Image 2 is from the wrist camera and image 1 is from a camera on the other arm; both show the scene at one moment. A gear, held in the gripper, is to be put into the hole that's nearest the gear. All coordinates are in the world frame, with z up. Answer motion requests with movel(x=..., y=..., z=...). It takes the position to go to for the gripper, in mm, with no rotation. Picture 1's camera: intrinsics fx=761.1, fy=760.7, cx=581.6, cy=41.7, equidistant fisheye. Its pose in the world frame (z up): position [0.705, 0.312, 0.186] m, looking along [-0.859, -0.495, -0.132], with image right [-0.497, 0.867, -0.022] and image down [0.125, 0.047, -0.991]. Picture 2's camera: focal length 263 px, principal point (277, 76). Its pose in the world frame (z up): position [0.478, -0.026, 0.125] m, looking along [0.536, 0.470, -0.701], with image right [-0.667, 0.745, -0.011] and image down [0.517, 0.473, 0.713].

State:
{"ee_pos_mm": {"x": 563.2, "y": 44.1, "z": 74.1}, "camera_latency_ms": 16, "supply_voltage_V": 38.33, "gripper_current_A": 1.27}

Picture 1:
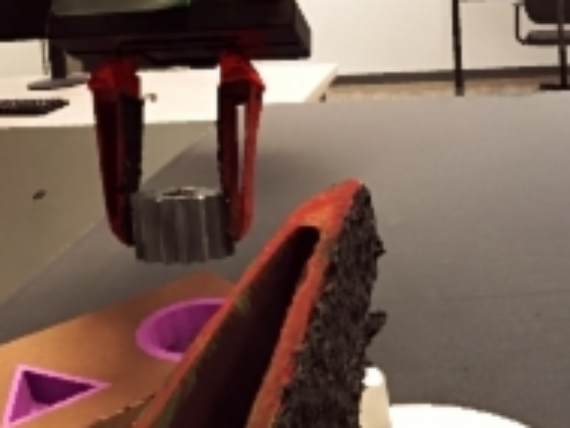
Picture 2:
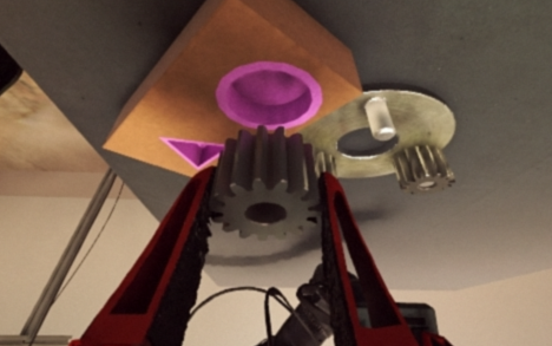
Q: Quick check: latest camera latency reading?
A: 16 ms

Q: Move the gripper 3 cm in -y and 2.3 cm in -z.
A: movel(x=563.2, y=14.1, z=51.1)

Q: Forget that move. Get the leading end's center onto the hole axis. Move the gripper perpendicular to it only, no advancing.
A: movel(x=563.6, y=43.9, z=74.1)
